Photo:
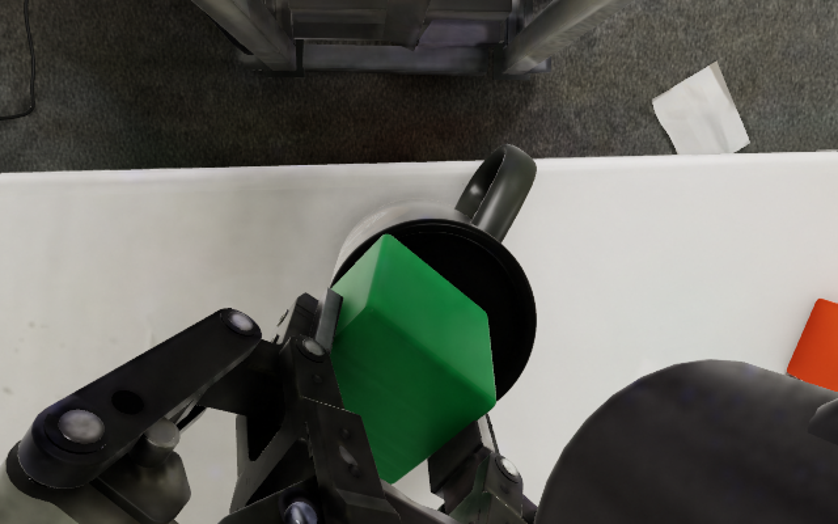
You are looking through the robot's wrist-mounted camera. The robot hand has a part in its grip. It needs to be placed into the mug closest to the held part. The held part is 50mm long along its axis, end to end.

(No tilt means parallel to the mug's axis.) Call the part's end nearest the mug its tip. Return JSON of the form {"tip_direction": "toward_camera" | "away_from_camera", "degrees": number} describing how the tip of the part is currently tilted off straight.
{"tip_direction": "toward_camera", "degrees": 16}
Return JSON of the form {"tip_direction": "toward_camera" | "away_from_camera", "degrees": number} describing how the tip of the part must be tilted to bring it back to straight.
{"tip_direction": "away_from_camera", "degrees": 16}
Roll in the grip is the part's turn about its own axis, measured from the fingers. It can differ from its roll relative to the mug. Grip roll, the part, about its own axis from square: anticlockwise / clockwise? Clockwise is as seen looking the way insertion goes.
Clockwise
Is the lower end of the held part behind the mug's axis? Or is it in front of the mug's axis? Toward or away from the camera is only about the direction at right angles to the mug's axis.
In front
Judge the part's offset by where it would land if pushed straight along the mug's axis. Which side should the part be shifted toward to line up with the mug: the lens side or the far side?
the far side
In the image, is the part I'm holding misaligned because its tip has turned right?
Yes
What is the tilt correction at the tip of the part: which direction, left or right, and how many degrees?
Left, 10°
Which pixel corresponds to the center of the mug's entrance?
[431, 328]
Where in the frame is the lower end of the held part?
[395, 314]
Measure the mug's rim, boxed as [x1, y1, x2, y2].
[334, 232, 527, 418]
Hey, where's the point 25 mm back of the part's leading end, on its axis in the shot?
[388, 355]
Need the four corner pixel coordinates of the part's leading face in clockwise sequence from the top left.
[386, 229], [489, 312], [402, 387], [303, 316]
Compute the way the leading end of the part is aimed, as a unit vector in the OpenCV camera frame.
[0.05, -0.47, 0.88]
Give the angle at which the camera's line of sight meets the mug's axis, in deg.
18°
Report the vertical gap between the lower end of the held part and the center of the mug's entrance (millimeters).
12.3 mm
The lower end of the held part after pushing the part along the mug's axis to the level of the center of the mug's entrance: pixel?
[394, 306]
